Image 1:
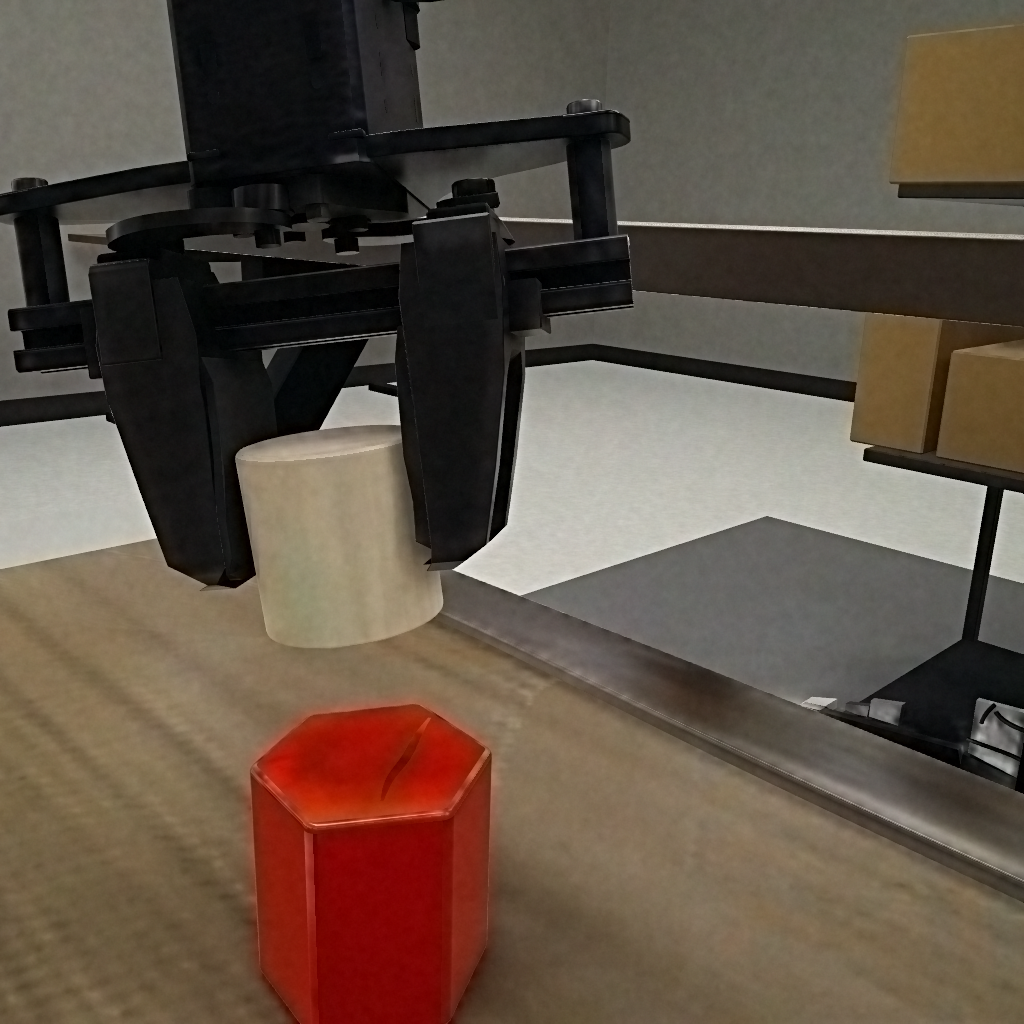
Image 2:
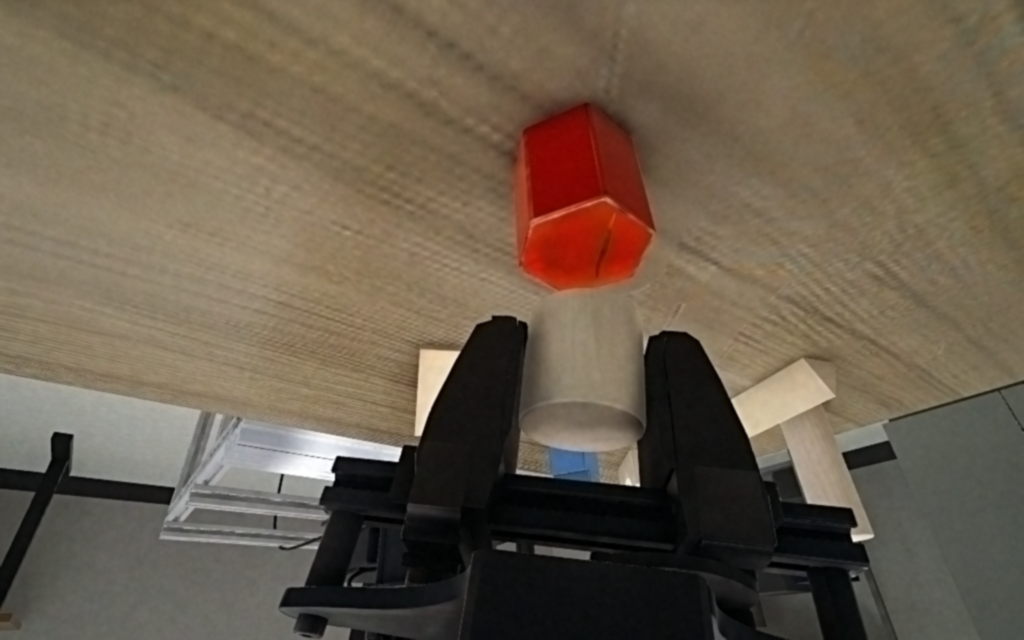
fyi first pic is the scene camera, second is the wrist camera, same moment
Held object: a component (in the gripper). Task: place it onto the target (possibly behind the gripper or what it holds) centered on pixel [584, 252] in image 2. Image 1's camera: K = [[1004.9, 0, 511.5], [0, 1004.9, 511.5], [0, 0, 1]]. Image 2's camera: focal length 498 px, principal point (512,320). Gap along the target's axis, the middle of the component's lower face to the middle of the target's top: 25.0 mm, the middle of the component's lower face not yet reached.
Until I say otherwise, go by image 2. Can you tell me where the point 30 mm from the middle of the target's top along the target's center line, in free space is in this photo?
(597,341)
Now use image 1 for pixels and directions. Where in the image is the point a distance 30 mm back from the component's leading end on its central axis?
(328,439)
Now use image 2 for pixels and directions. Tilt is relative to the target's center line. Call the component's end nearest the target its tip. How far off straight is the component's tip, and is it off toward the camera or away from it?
3°, away from the camera
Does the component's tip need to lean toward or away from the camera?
It needs to lean toward the camera.
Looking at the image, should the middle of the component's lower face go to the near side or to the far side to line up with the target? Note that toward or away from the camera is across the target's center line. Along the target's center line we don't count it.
Far side
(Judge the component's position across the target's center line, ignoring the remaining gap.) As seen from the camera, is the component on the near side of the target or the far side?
near
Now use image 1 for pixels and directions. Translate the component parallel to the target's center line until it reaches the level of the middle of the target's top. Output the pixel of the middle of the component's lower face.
(358,750)
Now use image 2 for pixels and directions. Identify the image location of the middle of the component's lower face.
(584,321)
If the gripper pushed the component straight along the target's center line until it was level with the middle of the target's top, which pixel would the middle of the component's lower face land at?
(575,249)
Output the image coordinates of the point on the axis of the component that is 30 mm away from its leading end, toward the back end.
(580,429)
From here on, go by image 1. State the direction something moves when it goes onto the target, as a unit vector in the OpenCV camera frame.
[-0.03, 0.96, 0.28]
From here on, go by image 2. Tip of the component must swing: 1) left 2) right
1
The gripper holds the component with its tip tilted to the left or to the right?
The tip is tilted to the right.
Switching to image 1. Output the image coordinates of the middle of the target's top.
(371,756)
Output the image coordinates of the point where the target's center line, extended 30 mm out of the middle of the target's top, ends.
(369,593)
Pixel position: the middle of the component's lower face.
(356,616)
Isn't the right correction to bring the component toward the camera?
Yes
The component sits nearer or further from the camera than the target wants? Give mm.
Further, 2.4 mm.
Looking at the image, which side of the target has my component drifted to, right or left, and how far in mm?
Left, 2.2 mm
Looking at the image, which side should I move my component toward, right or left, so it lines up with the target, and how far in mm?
Right, 2.2 mm
